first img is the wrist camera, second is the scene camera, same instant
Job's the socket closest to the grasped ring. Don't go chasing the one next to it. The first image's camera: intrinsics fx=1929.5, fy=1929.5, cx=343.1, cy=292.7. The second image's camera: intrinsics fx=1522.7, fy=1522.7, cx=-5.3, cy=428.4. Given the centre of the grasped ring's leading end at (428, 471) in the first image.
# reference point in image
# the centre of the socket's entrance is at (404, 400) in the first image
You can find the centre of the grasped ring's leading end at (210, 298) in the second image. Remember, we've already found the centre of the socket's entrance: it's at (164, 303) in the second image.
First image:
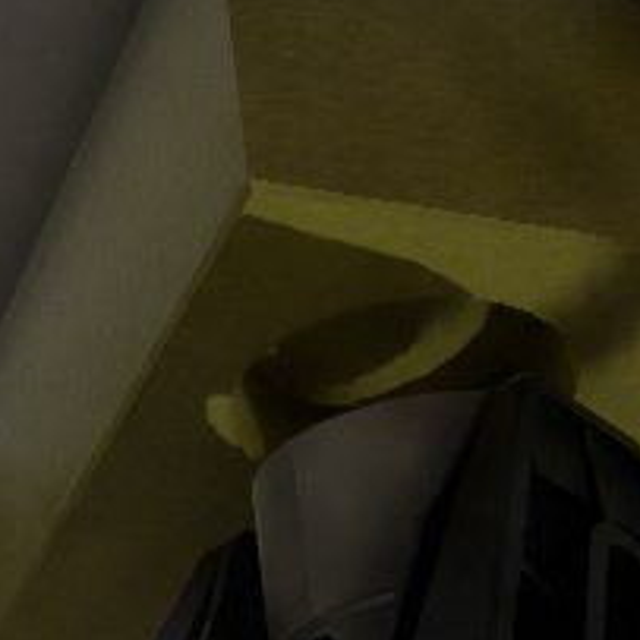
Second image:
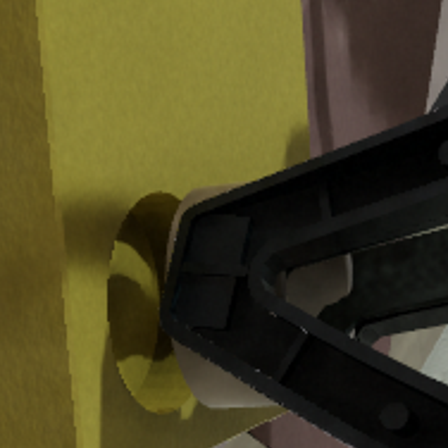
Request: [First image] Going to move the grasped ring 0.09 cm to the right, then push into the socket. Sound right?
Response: Not yet. That move goes the wrong way. Tilt the grasped ring's back end 5.6° toward the viewer, pivoting on its leading end. Move the grasped ring 0.09 cm to the left. Then guide it straight in.
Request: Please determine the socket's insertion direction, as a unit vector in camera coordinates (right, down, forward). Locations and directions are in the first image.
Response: [-0.12, -0.81, 0.57]
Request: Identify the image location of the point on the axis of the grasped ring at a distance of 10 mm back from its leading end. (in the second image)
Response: (293, 291)
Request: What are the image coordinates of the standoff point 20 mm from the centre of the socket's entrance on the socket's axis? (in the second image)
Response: (323, 299)
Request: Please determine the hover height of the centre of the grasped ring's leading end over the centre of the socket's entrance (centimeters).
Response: 0.66
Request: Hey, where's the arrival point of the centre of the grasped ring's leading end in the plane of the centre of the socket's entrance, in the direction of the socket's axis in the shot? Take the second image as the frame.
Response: (160, 299)
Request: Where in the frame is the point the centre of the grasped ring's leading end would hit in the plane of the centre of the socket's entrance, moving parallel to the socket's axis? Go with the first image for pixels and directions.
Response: (415, 395)
